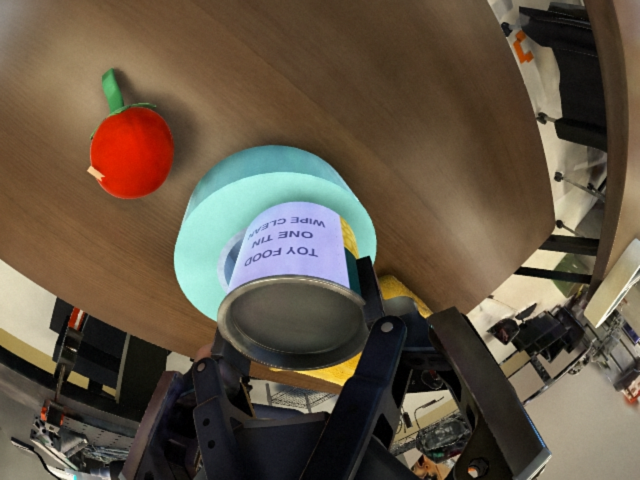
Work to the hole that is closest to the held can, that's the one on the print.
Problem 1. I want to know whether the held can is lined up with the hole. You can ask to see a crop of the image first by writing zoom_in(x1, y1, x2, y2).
zoom_in(170, 140, 450, 420)
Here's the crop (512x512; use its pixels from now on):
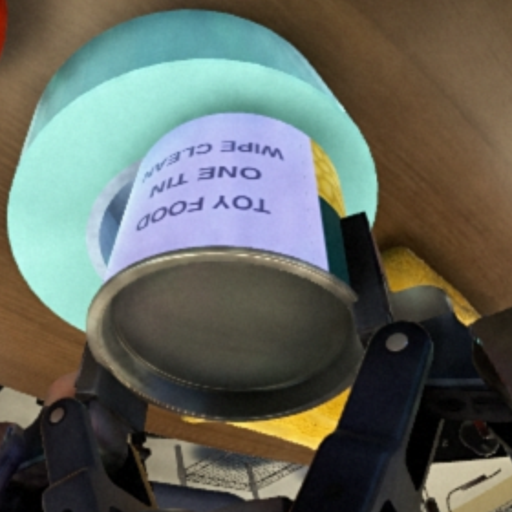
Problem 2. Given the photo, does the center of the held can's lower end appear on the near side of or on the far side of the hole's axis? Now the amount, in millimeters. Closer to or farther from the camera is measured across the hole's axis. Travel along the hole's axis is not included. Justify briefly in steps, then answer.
Leading end at (237, 203), hole at (198, 239)
Gap along the axis ≈ 7.9 mm
Pushed straight in, it lands at (233, 188)
Its miss has a component of 42.1 px to the near side
Scale that way ≈ 2.33 px/mm
Offset = 42.1 / 2.33 = 18.1 mm
=> Near side, 18.1 mm
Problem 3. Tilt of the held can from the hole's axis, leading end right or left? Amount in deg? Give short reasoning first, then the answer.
Leading end at (237, 203)
50 mm back along its center line: (230, 334)
If it were straight, that would be at (276, 332)
The difference has a component of 45.5 px left
At about 4.24 px/mm, that's 45.5 / 4.24 = 10.7 mm
Its rear end leans asin(10.7 / 50) = 12° that way, so its leading end points right
=> Right, 12 degrees
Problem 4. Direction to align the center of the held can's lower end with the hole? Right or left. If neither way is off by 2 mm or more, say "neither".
Left
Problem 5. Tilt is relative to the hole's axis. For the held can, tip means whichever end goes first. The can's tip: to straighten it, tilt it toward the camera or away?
Toward, by 2°.
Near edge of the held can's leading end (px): (220, 112)
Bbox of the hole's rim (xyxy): [98, 155, 295, 305]
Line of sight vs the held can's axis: 38 degrees
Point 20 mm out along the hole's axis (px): (207, 282)
